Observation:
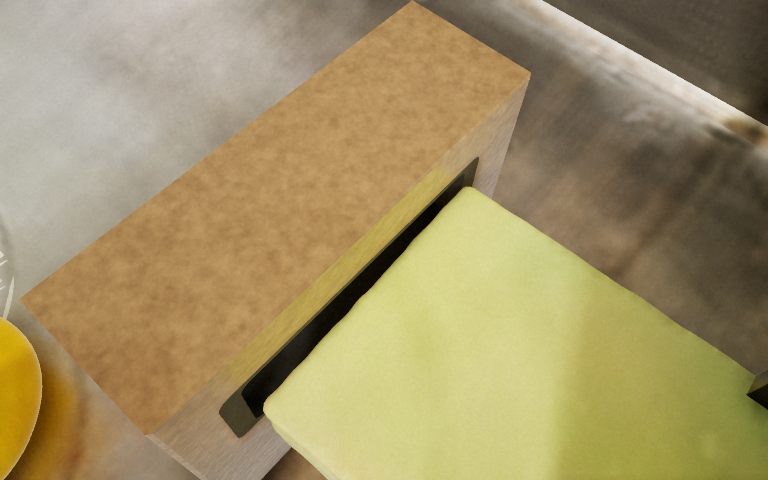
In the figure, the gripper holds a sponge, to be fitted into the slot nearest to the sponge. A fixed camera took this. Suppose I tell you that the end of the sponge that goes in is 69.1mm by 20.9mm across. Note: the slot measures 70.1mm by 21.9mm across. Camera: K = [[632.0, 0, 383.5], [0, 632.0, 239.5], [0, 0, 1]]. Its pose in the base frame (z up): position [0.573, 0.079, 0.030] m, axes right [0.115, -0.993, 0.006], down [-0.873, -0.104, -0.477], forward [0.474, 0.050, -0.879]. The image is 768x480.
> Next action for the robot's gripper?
Shift the sponge 2 mm towards the camera. Then guide it straight in.
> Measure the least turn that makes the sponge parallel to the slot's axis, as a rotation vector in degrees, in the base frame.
[-1, 0, -2]
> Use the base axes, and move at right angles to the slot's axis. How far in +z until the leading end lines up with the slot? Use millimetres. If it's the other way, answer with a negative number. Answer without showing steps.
+2
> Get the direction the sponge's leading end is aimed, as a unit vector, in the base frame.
[0.54, 0.84, 0.01]
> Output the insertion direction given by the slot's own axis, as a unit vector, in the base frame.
[0.57, 0.82, 0.00]
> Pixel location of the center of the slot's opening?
[364, 291]
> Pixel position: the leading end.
[370, 299]
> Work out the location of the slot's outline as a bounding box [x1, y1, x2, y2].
[239, 170, 465, 420]
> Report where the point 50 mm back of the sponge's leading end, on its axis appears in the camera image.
[558, 445]
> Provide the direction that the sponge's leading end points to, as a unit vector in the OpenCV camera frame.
[-0.77, -0.57, 0.29]
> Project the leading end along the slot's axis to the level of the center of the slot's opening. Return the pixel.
[364, 294]
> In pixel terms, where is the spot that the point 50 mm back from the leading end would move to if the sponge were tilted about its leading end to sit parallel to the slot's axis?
[554, 451]
